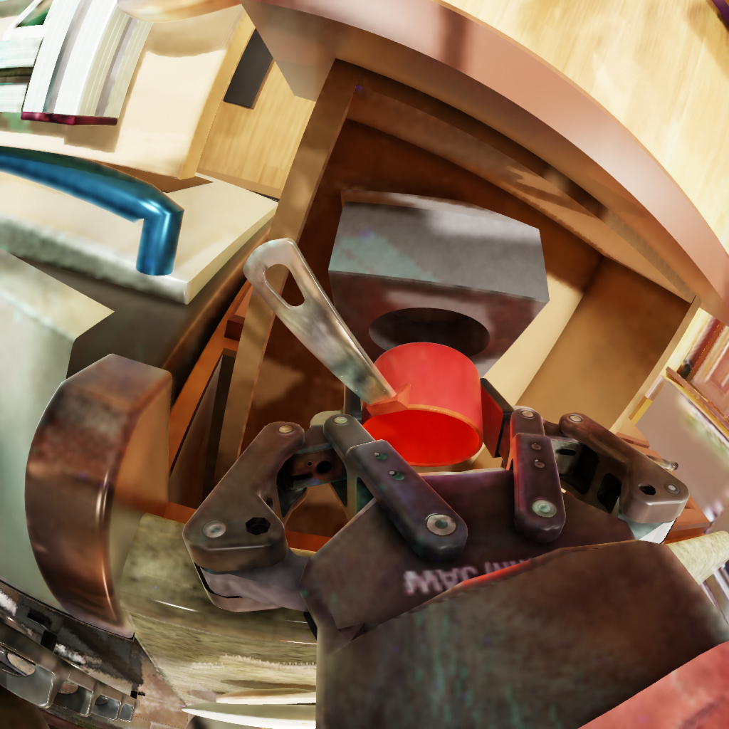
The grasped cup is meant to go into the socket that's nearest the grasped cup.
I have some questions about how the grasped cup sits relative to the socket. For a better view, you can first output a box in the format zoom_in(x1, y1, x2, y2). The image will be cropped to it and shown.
zoom_in(320, 280, 530, 490)
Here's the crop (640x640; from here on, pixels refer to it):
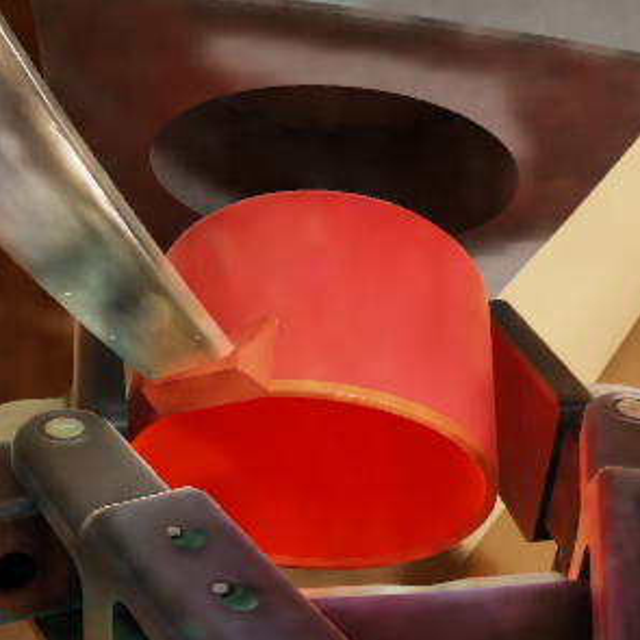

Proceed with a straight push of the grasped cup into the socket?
No. Swing the grasped cup's back end 18° farther from the camera, pivoting on its leading end. Shift the grasped cup 17 mm closer to the camera. Then push it straight in.

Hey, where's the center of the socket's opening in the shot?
[333, 178]

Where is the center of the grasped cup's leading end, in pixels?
[322, 290]

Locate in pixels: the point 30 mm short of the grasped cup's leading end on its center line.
[307, 460]

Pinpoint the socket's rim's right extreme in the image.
[516, 192]

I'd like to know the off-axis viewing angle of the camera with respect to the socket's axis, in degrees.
65°

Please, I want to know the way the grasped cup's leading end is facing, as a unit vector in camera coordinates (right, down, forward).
[0.17, -0.77, 0.61]

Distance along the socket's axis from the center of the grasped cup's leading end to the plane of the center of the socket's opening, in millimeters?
11 mm

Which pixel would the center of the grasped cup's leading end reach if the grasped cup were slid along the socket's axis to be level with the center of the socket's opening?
[327, 223]

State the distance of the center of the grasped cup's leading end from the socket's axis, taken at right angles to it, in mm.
17 mm
